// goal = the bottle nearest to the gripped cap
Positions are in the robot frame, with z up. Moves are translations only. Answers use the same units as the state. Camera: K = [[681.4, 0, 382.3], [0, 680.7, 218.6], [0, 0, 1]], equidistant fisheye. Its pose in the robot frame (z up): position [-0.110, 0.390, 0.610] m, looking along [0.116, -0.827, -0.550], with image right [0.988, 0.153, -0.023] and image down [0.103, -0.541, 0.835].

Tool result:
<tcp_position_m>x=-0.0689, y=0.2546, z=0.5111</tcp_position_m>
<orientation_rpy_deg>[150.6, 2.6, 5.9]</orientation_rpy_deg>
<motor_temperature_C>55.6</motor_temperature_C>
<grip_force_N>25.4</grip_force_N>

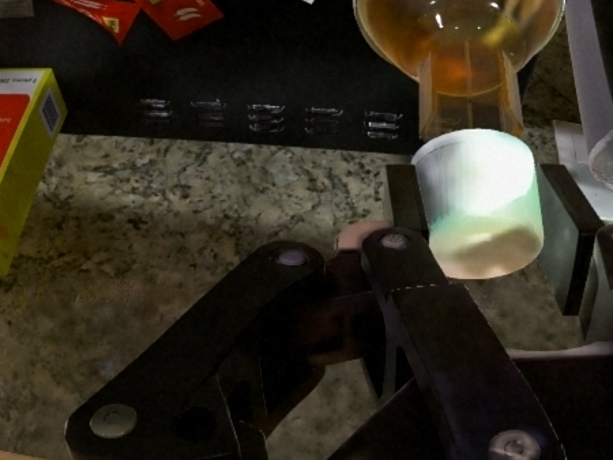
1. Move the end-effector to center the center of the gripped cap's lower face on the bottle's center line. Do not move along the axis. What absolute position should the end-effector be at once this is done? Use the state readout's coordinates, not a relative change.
x=-0.0696, y=0.2588, z=0.5111

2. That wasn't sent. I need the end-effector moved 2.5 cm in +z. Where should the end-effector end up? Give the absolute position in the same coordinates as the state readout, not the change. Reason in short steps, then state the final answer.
Now at x=-0.0689, y=0.2546, z=0.5111
Move by x=0.0000, y=0.0000, z=0.0250
x: -0.0689 + 0.0000 = -0.0689
y: 0.2546 + 0.0000 = 0.2546
z: 0.5111 + 0.0250 = 0.5361
Final answer: x=-0.0689, y=0.2546, z=0.5361

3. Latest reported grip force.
25.4 N
